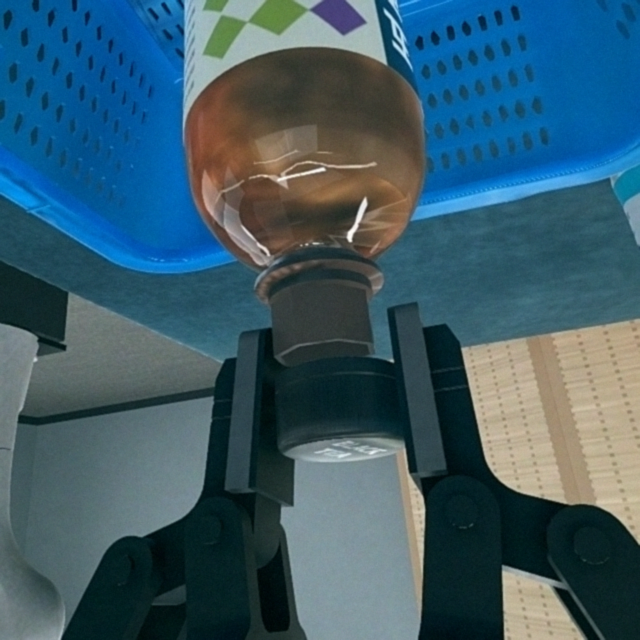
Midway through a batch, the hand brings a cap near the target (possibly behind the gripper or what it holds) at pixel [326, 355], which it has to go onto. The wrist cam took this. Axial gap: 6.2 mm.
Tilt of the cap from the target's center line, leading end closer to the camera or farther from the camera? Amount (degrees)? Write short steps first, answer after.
Leading end at (339, 379)
10 mm back along its center line: (342, 422)
If it were straight, that would be at (344, 423)
The difference has a component of 0.7 px closer to the camera
At about 0.62 px/mm, that's 0.7 / 0.62 = 1.1 mm
Its tail end leans asin(1.1 / 10) = 6° that way, so its leading end points farther from the camera
Answer: 6 deg farther

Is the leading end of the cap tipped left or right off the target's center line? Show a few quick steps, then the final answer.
Leading end at (339, 379)
10 mm back along its center line: (342, 422)
If it were straight, that would be at (344, 423)
The difference has a component of 1.5 px left
At about 4.45 px/mm, that's 1.5 / 4.45 = 0.3 mm
Its tail end leans asin(0.3 / 10) = 2° that way, so its leading end points right
Answer: right

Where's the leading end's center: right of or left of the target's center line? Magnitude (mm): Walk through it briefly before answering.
Leading end at (339, 379), target at (326, 355)
Gap along the axis ≈ 6.2 mm
Pushed straight on, it lands at (336, 354)
Its miss has a component of 10.6 px right
Scale that way ≈ 4.23 px/mm
Offset = 10.6 / 4.23 = 2.5 mm
Answer: 2.5 mm right

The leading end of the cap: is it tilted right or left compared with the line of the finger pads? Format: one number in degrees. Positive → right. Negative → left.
0
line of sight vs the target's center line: 74 deg
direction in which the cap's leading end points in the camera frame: [-0.05, -0.90, 0.44]
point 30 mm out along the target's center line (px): (339, 488)
